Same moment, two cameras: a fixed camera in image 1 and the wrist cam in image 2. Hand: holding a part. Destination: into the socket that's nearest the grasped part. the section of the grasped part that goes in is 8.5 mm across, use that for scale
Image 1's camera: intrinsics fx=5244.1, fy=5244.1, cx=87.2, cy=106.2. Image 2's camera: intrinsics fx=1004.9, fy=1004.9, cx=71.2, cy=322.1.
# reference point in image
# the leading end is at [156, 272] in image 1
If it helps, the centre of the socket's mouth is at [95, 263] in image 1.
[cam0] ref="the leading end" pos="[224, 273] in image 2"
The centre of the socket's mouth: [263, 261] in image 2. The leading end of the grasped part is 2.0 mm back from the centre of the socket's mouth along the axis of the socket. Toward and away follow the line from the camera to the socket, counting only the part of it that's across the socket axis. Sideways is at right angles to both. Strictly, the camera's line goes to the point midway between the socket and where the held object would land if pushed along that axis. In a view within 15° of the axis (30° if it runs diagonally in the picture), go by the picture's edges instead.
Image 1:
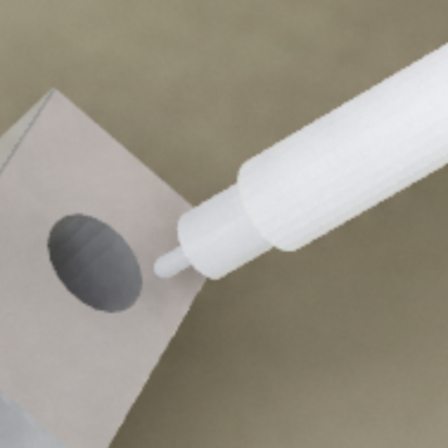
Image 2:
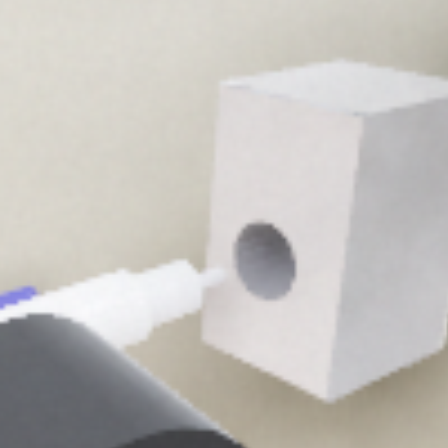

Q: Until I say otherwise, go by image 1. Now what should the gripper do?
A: Swing the part's tail end 9.7° up in the image and 10.0° toward the camera, pivoting on its leading end. Move the part 6 mm up in the image and 5 mm toward the camera. Then slide it straight in.
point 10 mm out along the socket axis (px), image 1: [142, 220]
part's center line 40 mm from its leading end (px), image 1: [416, 121]
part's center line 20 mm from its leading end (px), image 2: [121, 308]
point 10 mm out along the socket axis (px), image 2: [221, 275]
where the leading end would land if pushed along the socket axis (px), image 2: [233, 270]
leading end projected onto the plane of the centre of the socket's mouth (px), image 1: [147, 280]
